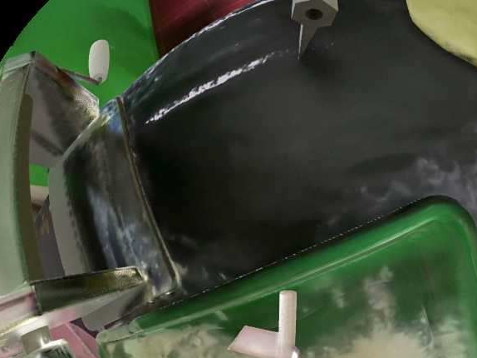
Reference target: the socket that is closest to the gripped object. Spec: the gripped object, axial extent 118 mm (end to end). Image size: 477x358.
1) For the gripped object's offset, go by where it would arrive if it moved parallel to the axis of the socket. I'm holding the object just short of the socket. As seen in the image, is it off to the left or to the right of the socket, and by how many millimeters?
To the left, 5.9 mm

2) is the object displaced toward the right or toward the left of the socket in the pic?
toward the left
